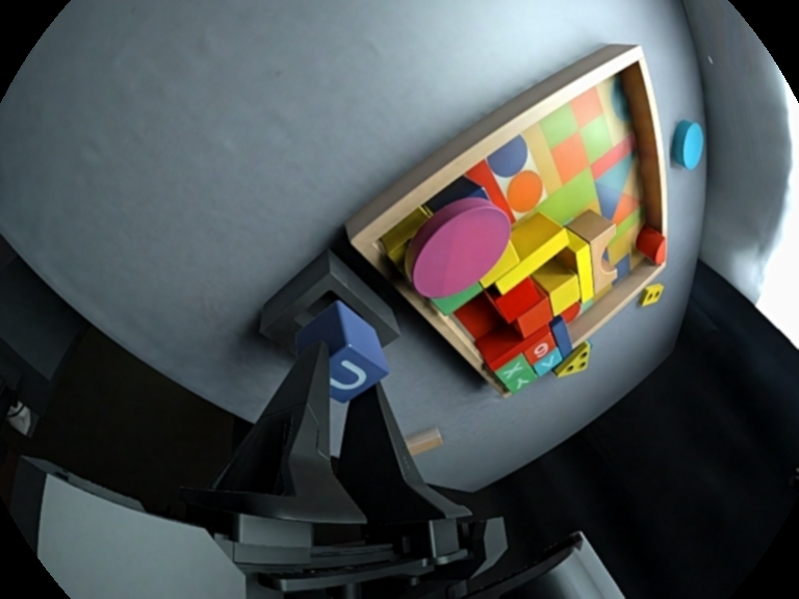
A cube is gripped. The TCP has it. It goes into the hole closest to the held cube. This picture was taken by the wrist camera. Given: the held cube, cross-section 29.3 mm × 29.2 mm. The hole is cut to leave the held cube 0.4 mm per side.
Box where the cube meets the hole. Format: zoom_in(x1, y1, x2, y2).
zoom_in(230, 210, 430, 410)
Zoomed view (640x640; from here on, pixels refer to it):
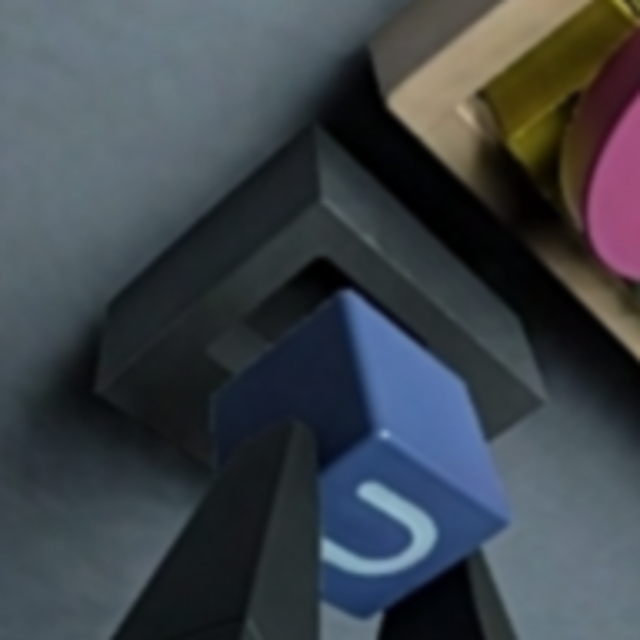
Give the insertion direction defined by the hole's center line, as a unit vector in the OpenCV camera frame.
[-0.25, -0.58, 0.77]
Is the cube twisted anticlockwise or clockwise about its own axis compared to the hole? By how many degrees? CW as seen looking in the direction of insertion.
Clockwise, 0.4°
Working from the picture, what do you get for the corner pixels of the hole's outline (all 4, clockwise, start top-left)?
[202, 351], [321, 252], [431, 346], [315, 432]
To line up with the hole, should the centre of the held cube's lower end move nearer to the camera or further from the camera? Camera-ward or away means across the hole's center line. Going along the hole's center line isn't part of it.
Further
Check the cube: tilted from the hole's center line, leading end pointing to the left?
Yes
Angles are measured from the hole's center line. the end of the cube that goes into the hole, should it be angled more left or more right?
right
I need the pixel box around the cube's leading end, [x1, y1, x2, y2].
[204, 281, 467, 481]
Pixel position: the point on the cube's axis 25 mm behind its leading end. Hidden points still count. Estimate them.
[366, 514]
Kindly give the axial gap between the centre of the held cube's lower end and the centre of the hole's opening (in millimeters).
26.7 mm
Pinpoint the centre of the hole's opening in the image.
[318, 349]
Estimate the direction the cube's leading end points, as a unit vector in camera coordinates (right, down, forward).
[-0.30, -0.60, 0.74]
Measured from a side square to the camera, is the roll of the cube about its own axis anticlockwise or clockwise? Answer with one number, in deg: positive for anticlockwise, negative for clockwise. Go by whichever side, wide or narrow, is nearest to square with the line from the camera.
+33.5
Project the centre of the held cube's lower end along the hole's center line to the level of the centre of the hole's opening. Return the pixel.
[325, 288]
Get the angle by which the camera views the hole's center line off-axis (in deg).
39.5°
